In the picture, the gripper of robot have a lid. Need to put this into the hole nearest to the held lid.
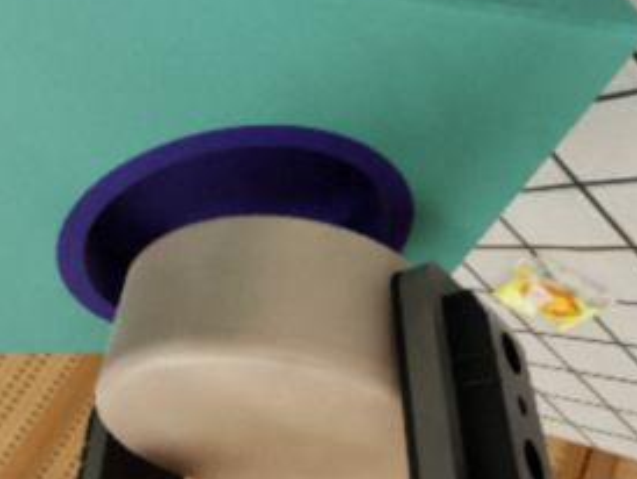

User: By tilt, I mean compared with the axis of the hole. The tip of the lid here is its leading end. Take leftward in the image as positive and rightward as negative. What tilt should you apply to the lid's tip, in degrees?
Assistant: 15.0°

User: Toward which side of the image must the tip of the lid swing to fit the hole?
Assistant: Left

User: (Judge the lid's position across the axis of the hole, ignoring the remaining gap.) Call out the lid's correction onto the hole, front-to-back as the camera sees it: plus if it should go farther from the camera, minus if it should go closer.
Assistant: -2 mm

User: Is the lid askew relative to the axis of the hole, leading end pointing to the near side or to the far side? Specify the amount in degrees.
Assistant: Far side, 3.1°
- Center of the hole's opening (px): (239, 251)
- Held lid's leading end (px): (277, 311)
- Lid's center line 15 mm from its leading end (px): (271, 380)
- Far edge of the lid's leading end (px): (287, 383)
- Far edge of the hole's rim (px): (255, 324)
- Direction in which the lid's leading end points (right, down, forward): [0.12, -0.71, 0.69]
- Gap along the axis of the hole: 15 mm
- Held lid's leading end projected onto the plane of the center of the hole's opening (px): (265, 251)
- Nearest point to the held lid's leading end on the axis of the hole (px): (250, 313)
